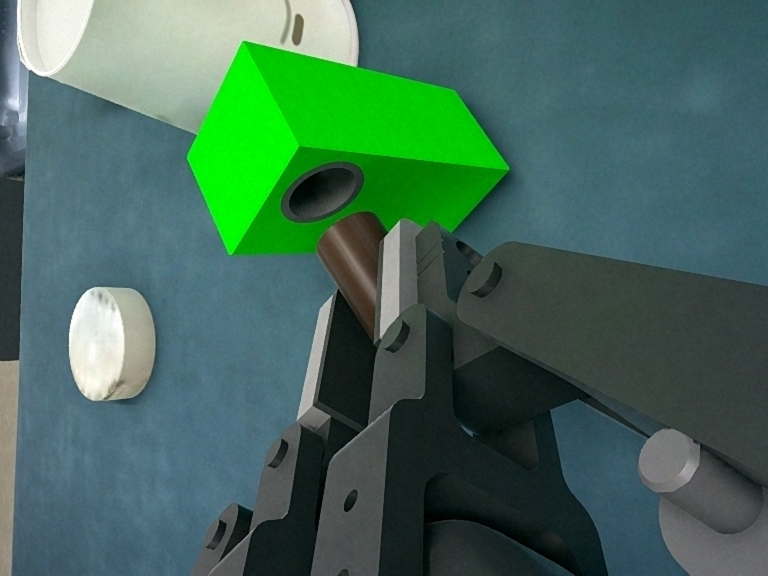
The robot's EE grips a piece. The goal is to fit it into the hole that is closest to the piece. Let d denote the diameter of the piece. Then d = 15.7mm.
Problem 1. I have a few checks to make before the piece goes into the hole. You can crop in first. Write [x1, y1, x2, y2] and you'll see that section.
[220, 120, 400, 300]
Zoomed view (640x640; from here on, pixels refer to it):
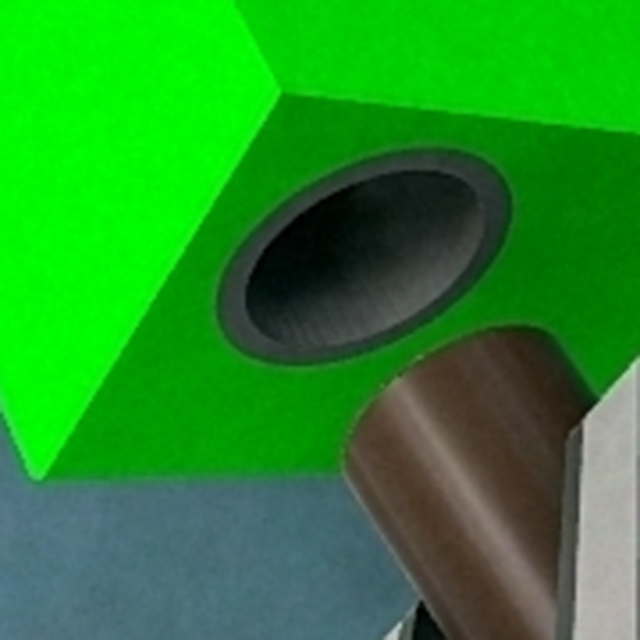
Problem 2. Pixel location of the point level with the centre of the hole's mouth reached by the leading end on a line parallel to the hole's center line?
(368, 251)
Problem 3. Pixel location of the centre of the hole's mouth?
(366, 261)
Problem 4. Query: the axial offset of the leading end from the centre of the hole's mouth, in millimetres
13 mm
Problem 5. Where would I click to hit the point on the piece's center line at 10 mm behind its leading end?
(533, 533)
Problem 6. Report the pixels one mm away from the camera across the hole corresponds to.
8.7
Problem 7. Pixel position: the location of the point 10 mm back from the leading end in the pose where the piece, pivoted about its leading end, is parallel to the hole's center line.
(522, 540)
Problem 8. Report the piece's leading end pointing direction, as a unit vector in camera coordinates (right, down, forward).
[-0.50, -0.77, 0.40]
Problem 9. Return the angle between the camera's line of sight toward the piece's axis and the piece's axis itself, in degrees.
60.5°
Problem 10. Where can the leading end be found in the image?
(453, 411)
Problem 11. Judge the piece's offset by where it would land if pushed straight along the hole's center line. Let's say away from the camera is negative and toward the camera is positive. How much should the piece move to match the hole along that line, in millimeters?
-1 mm
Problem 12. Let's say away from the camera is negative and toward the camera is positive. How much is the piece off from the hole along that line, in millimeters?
+1 mm
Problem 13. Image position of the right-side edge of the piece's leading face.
(561, 344)
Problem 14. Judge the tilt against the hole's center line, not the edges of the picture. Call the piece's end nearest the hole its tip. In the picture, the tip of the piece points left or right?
left
